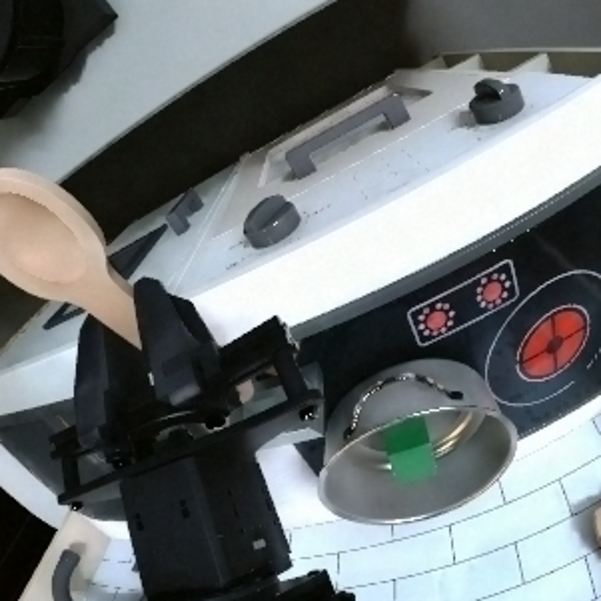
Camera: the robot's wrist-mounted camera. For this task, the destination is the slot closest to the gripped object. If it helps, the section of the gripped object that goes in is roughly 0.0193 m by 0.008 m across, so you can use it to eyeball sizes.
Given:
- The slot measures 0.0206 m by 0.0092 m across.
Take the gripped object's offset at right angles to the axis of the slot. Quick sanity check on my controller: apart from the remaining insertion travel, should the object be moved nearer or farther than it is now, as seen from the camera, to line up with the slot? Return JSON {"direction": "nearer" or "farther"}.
{"direction": "nearer"}
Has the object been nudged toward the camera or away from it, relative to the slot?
Away from it
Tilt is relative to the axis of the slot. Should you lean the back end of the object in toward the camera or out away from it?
toward
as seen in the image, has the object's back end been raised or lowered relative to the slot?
it's been raised.
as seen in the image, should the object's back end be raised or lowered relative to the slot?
it should be lowered.
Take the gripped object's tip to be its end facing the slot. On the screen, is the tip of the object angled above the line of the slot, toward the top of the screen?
No
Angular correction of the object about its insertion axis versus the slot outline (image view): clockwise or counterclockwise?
clockwise
